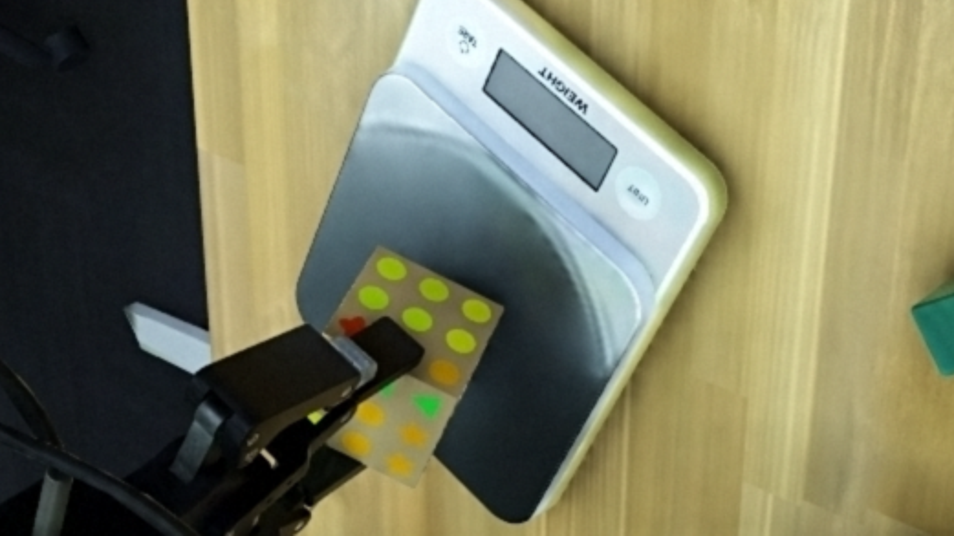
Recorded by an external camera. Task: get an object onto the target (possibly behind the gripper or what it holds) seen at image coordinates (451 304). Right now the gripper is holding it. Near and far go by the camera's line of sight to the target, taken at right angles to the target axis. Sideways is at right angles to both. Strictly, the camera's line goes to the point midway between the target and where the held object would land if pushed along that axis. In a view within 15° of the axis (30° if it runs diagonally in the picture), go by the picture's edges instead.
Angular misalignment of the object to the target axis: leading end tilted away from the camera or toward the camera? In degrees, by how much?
10° away

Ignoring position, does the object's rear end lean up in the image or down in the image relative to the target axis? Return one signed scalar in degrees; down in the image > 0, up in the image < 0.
22

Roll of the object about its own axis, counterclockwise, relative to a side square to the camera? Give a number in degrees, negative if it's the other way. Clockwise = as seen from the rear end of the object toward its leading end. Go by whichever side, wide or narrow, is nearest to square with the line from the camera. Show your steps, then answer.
Across its leading end, its midline runs from (359, 291) to (483, 352)
Square to the camera, that would run from (360, 288) to (481, 355)
So it's rolled about 4° counterclockwise
Answer: 4

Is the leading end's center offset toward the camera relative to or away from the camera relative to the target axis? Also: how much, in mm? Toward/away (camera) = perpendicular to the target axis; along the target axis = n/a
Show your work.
Leading end at (421, 321), target at (451, 304)
Gap along the axis ≈ 17.0 mm
Pushed straight on, it lands at (449, 306)
Its miss has a component of 2.2 px away from the camera
Scale that way ≈ 1.61 px/mm
Offset = 2.2 / 1.61 = 1.4 mm
Answer: 1.4 mm away
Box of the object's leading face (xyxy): [341, 244, 505, 395]
